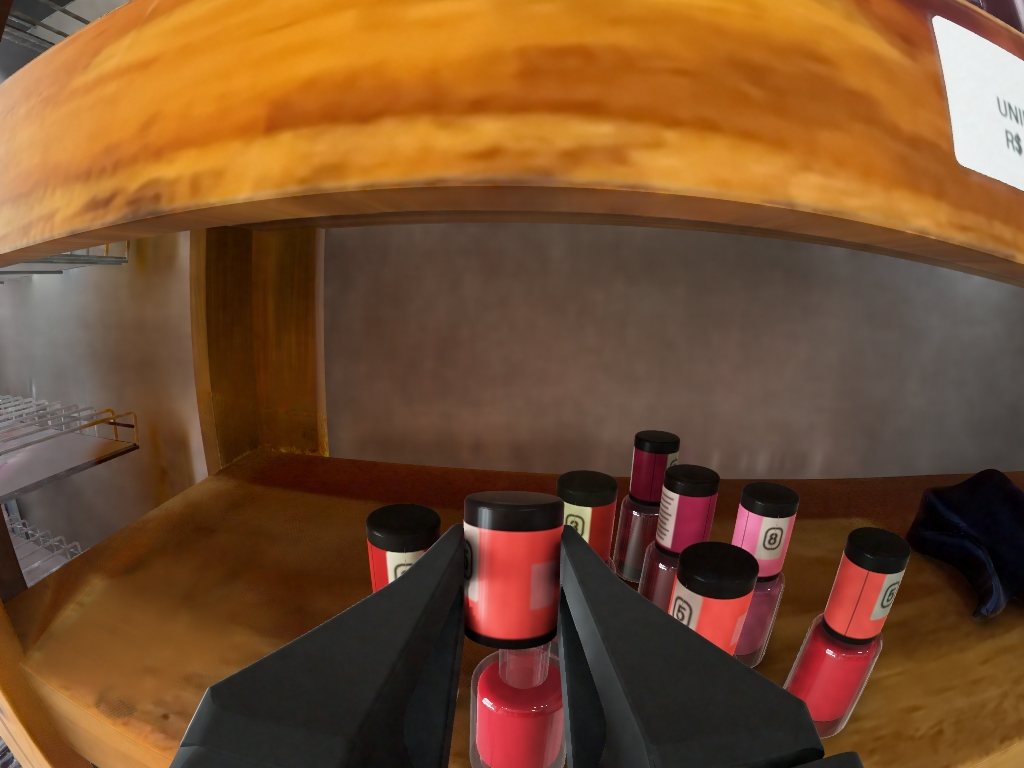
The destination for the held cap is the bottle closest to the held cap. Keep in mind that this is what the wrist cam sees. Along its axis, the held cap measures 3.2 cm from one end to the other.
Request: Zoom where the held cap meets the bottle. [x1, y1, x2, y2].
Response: [380, 448, 700, 768]
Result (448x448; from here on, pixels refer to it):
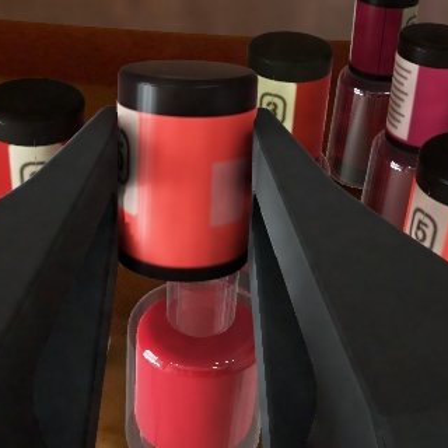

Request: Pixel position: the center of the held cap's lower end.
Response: (182, 254)

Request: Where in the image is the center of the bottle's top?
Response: (203, 270)

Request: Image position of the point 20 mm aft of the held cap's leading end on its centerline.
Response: (186, 140)

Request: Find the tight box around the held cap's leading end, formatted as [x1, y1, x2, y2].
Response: [116, 230, 247, 282]

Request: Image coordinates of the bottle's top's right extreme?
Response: (239, 271)

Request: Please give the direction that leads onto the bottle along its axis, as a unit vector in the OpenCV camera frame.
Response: [-0.03, 0.98, 0.19]

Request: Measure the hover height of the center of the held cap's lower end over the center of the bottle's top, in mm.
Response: 10.2

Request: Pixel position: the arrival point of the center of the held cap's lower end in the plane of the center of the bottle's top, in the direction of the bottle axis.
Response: (180, 297)

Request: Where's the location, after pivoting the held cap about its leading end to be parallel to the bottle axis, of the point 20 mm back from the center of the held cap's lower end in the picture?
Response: (186, 153)

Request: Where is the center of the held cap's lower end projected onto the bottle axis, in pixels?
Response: (206, 227)

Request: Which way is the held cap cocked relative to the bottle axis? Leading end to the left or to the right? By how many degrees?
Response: 1 degree right

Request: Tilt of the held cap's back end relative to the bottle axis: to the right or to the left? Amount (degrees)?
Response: 1 degree left

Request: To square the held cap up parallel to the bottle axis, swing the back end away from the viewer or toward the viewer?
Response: toward

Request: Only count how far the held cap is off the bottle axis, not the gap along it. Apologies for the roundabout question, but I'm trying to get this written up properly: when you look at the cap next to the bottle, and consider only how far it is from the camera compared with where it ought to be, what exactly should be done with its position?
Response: Move it farther from the camera

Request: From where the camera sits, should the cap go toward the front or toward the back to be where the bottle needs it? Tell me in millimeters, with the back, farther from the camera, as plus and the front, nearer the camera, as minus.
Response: +8.0 mm

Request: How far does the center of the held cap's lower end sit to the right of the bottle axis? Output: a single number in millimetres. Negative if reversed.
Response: -3.8

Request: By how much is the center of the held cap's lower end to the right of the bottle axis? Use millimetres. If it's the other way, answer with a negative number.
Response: -3.8
